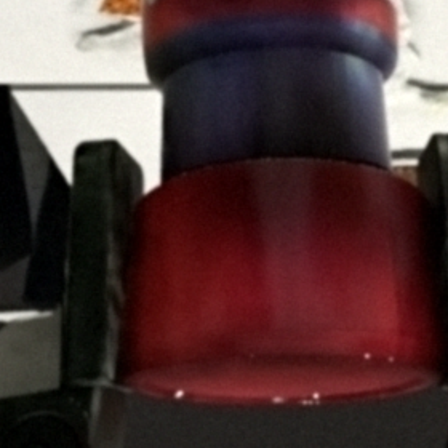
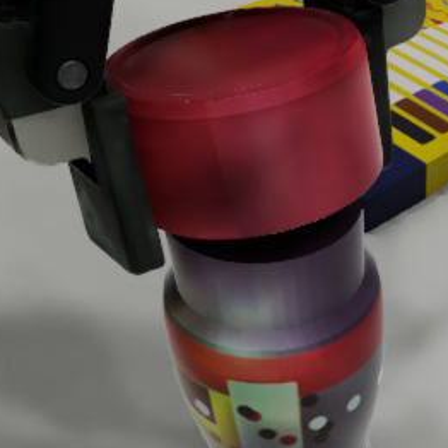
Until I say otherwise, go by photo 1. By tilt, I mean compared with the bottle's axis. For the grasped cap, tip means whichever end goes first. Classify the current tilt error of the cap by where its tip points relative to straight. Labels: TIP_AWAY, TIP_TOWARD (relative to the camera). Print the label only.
TIP_AWAY
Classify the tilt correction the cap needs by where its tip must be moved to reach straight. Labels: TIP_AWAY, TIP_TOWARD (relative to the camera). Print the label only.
TIP_TOWARD
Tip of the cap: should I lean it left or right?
Left.
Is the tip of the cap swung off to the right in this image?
Yes.
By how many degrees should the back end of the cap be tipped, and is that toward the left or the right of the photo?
3°, toward the right.
